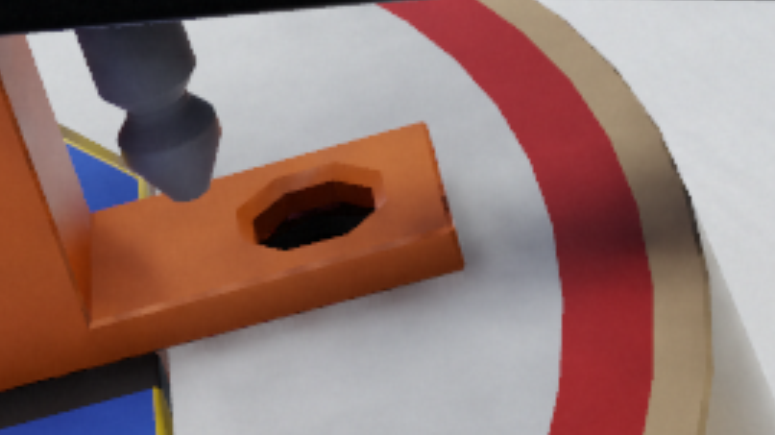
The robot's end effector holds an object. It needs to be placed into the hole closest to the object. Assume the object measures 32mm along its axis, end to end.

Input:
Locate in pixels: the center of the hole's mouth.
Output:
(310, 206)

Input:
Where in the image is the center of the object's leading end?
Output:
(191, 194)

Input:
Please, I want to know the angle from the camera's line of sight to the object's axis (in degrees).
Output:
62.5°

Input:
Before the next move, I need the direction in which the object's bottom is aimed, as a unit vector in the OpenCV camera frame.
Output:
[0.36, 0.85, 0.39]

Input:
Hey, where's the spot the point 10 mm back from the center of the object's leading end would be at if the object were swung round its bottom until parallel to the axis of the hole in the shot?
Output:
(140, 47)

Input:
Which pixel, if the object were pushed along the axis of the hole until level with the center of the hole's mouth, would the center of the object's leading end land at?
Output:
(219, 275)

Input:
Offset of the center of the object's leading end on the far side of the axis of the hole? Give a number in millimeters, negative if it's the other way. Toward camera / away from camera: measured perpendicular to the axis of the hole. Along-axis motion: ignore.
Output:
-5

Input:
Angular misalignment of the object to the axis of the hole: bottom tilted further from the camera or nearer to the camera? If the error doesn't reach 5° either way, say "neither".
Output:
neither

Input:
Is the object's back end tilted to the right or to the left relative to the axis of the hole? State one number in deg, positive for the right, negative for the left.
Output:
-1.3
